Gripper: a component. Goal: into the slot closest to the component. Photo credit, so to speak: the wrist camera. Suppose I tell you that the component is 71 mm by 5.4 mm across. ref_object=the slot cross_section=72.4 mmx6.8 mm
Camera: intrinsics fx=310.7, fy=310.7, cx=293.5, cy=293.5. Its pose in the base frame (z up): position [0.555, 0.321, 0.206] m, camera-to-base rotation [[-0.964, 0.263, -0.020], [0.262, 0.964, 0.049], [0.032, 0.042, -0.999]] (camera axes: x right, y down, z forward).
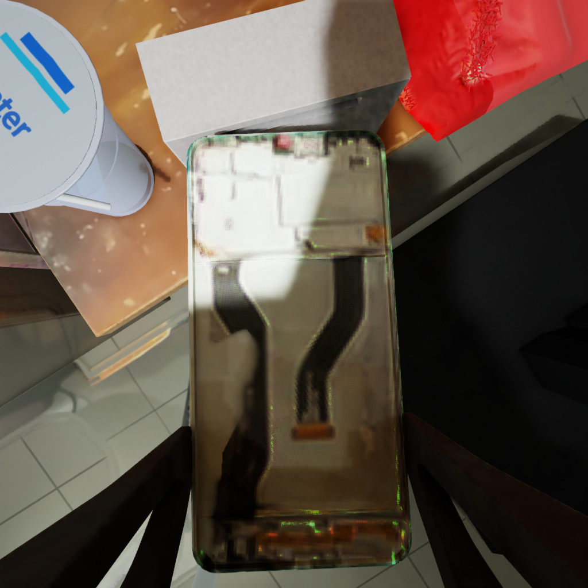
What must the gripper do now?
Tilt the component's tail end 12 degrees right and 9 degrees away from the camera, pivoting on its leading end. Move the component 22.1 mm away from the camera. Then guide it straight in.

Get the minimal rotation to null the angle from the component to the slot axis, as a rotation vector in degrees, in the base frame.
[-7, 0, 13]

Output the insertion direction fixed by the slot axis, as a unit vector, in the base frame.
[0.00, -1.00, 0.00]

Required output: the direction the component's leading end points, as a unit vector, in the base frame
[-0.22, -0.97, -0.12]

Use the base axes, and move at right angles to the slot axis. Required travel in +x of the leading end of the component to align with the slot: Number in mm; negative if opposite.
-2.3

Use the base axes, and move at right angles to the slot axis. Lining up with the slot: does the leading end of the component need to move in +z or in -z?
-z

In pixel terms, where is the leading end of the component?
(285, 135)

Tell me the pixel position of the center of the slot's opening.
(280, 121)

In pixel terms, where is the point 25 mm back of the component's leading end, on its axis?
(288, 201)

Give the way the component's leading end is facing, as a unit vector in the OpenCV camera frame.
[-0.04, -1.00, 0.08]

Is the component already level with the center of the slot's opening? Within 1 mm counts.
No

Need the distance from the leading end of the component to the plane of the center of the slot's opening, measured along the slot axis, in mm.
15.7

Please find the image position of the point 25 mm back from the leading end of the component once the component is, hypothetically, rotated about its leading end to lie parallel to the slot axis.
(303, 202)

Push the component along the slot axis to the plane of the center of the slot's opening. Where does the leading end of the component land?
(273, 92)
